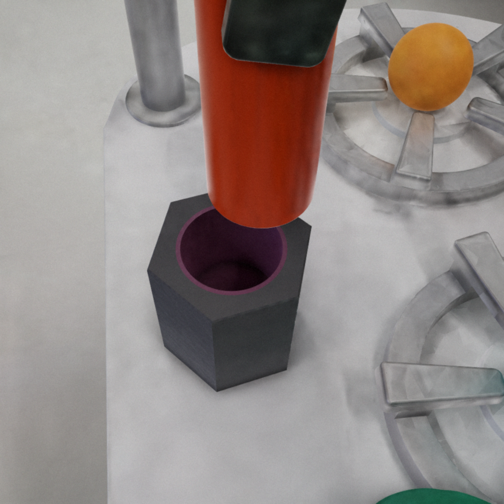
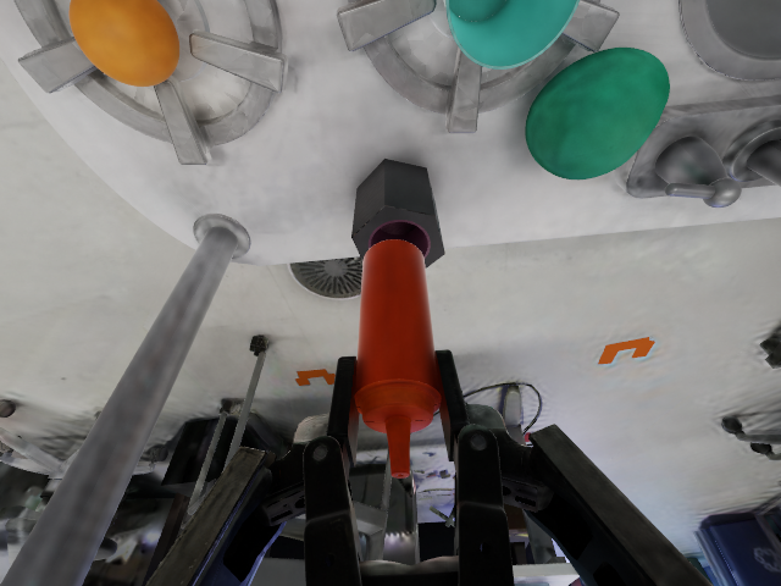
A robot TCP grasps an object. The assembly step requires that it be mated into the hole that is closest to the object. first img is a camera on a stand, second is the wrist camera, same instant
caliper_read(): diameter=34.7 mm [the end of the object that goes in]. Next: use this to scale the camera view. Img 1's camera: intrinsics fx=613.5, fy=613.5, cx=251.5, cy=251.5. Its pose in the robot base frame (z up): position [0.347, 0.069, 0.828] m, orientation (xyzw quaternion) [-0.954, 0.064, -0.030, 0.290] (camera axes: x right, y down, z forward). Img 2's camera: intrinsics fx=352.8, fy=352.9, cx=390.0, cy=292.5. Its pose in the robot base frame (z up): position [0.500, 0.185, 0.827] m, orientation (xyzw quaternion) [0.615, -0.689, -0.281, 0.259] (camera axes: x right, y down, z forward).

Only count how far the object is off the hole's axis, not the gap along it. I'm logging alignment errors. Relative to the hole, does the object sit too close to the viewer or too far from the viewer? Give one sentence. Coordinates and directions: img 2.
It sits too close to the viewer.
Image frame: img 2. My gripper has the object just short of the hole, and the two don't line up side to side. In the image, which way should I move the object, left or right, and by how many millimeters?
Right, 4 mm
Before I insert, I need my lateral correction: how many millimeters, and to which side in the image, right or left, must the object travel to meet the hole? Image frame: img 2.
4 mm, right
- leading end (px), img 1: (260, 186)
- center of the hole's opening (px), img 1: (231, 246)
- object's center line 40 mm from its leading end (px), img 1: (264, 90)
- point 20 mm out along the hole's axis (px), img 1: (231, 212)
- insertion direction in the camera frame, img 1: [-0.02, 0.56, 0.83]
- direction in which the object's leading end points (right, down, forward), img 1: [-0.01, 0.56, 0.83]
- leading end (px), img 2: (393, 263)
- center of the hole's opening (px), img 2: (399, 246)
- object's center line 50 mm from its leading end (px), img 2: (395, 333)
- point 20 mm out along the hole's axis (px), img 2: (400, 266)
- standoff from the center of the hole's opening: 28 mm
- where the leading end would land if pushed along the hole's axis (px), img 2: (392, 233)
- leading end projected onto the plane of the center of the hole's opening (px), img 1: (258, 236)
